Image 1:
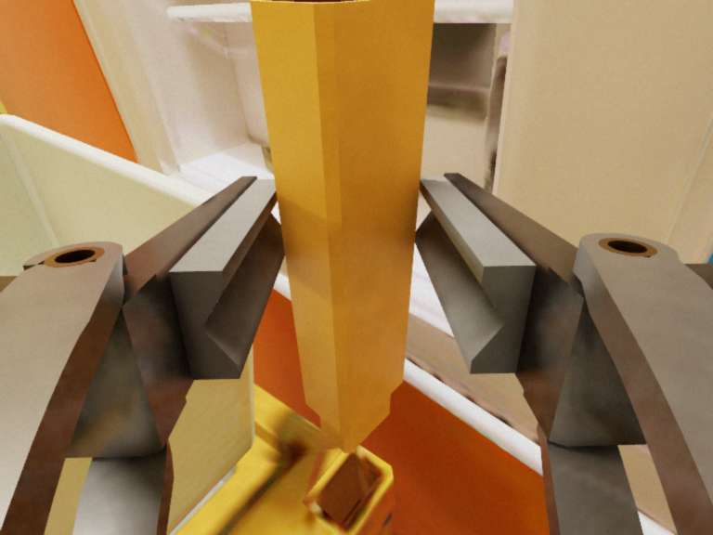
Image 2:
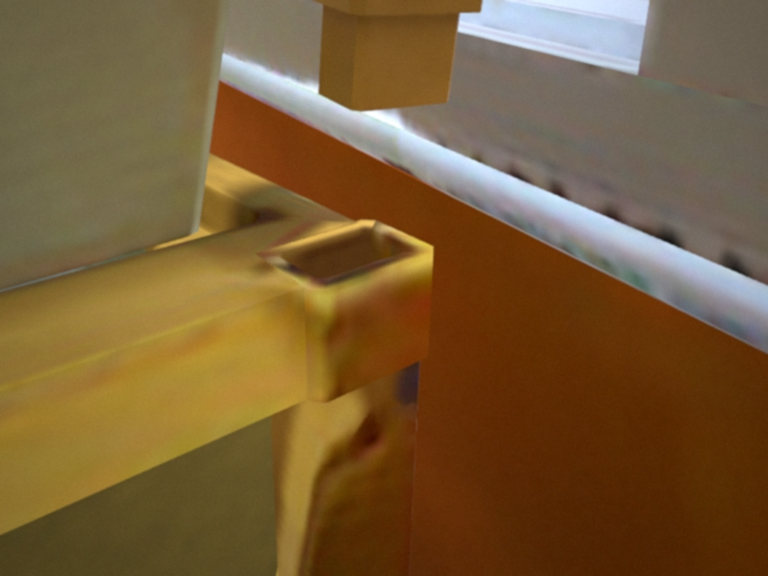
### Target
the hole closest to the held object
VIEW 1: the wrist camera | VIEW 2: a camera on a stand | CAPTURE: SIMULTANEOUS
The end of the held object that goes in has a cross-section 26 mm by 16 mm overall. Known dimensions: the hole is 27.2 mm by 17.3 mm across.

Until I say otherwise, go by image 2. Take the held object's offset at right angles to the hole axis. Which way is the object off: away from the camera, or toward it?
away
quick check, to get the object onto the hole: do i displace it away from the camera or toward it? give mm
toward the camera, 7.1 mm
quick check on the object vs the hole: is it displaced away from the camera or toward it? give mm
away from the camera, 7.1 mm
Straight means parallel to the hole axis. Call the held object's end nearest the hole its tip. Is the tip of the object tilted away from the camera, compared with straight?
Yes
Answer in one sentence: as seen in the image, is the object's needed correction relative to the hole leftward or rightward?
Its needed correction is leftward.
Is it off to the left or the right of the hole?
right
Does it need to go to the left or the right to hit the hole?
left
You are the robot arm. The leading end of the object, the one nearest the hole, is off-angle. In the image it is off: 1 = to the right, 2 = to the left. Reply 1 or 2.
2
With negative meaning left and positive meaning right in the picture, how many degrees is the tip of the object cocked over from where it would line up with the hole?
-4.2°
